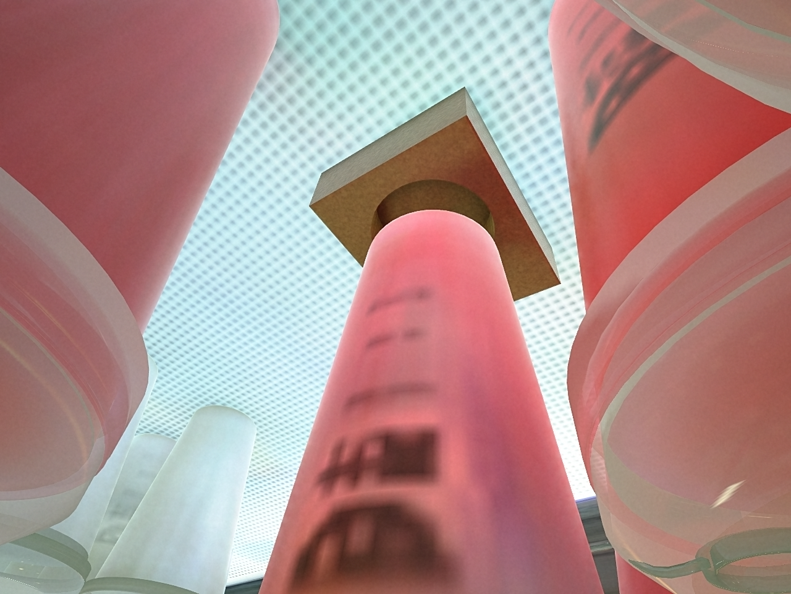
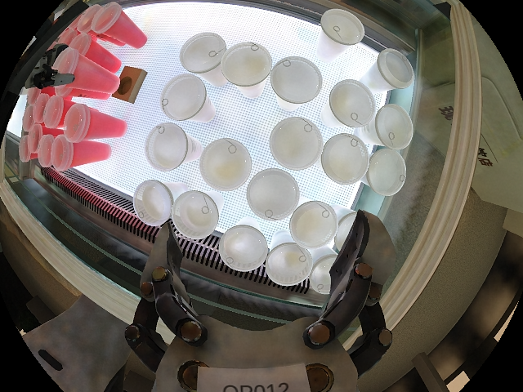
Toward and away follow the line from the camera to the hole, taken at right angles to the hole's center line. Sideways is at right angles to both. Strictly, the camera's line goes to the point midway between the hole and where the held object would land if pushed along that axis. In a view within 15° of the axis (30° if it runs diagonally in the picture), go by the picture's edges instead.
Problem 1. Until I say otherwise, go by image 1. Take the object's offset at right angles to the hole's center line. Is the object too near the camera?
Yes

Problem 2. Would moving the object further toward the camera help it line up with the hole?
No
